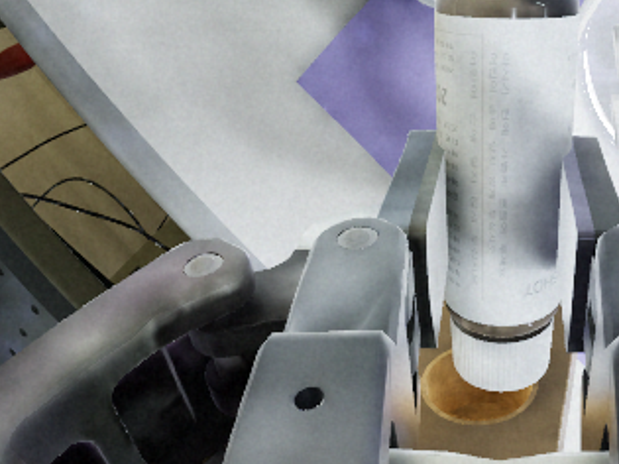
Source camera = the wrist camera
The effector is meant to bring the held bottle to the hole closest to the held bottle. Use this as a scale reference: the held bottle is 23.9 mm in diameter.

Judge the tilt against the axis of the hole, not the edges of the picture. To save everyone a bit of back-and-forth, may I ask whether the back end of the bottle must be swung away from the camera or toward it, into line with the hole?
Toward
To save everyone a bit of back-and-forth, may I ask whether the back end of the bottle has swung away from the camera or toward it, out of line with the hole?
Away
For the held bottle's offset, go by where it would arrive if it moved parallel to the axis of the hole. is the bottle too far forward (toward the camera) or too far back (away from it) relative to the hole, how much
too far forward, 2 mm
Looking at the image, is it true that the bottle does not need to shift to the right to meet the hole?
Yes
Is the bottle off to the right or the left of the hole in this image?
The right
